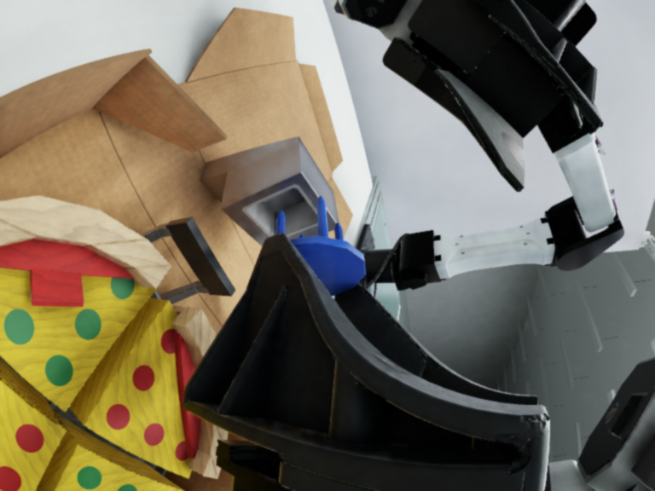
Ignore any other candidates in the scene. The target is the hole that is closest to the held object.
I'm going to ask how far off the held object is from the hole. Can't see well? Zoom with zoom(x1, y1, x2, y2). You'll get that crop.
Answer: zoom(190, 120, 380, 310)
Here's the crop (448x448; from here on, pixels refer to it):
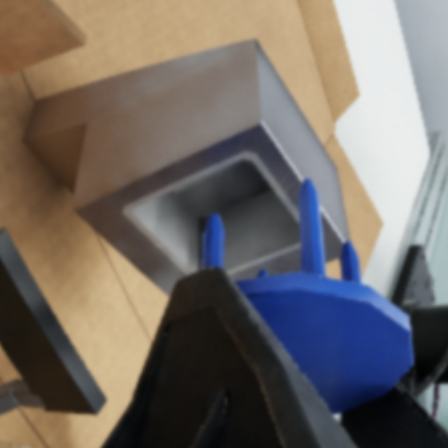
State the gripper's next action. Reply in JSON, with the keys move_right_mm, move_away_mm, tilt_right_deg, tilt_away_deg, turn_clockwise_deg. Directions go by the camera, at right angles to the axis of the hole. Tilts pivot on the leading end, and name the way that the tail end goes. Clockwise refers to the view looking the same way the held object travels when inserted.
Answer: {"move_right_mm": -14.8, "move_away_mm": 2.3, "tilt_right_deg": 3, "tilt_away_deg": 0, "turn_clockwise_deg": 0}
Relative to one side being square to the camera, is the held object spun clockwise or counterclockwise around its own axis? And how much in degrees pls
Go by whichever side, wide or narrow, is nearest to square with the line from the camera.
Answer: counterclockwise, 25 degrees
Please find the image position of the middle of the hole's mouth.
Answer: [222, 224]
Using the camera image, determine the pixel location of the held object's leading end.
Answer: [283, 229]
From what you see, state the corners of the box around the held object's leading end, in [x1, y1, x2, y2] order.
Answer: [207, 175, 354, 275]
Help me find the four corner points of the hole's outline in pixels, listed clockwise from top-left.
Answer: [128, 210], [248, 156], [310, 238], [200, 281]
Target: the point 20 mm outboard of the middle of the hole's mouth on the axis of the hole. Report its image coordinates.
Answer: [224, 289]
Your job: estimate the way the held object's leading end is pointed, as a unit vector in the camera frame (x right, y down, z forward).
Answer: [-0.06, -0.81, 0.59]
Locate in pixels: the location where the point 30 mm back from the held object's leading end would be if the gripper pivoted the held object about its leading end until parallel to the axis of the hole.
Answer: [294, 333]
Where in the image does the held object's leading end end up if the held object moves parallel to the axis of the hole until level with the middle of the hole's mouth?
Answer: [281, 214]
